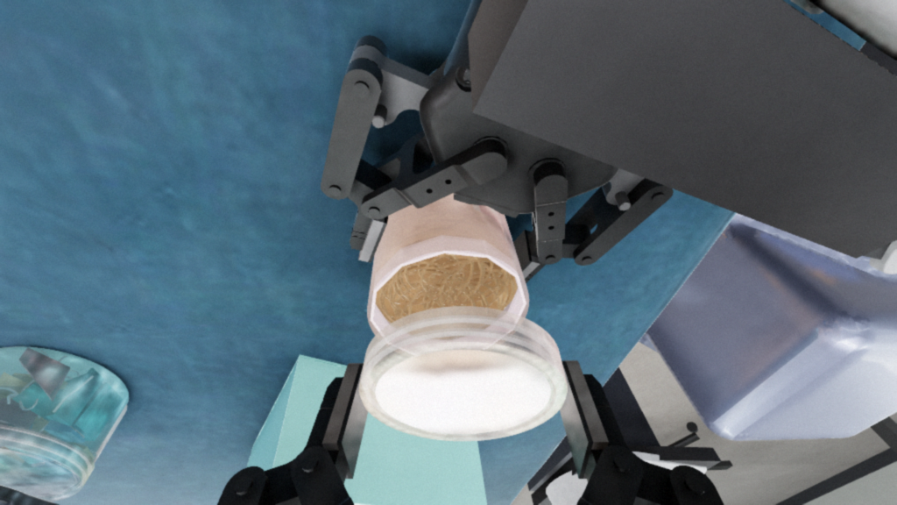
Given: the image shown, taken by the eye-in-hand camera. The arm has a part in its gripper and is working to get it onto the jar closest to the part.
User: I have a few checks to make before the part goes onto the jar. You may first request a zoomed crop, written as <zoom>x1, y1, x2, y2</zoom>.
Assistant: <zoom>360, 145, 720, 505</zoom>
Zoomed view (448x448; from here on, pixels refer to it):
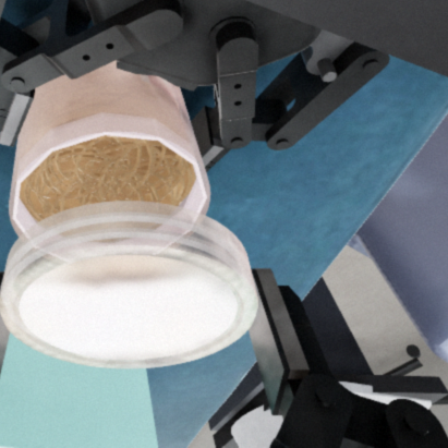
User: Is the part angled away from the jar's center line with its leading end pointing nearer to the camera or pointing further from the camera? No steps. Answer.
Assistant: Nearer
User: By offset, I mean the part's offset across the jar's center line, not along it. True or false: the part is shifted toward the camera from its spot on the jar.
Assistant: False
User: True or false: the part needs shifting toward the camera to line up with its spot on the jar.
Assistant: True
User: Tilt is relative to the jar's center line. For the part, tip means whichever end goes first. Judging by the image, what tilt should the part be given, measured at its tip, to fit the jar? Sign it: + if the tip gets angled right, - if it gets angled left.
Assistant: -6.3°
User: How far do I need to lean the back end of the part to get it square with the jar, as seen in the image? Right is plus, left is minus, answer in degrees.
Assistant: 6.3°
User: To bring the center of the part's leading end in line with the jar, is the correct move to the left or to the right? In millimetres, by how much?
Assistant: Left, 3.6 mm
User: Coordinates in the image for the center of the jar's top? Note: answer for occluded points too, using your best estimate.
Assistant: (107, 208)
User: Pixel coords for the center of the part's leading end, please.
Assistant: (126, 277)
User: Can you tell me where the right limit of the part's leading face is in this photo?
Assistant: (247, 273)
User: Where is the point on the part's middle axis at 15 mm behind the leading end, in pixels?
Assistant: (127, 319)
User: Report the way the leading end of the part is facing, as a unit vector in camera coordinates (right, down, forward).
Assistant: [0.01, -0.67, 0.74]
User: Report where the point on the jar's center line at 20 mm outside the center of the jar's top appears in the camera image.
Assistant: (112, 250)
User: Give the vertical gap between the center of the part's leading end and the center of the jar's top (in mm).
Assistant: 28.0 mm
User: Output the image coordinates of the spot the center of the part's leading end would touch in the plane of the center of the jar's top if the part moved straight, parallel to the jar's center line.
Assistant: (118, 215)
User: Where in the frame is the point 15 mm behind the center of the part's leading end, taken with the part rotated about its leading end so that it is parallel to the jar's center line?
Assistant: (132, 317)
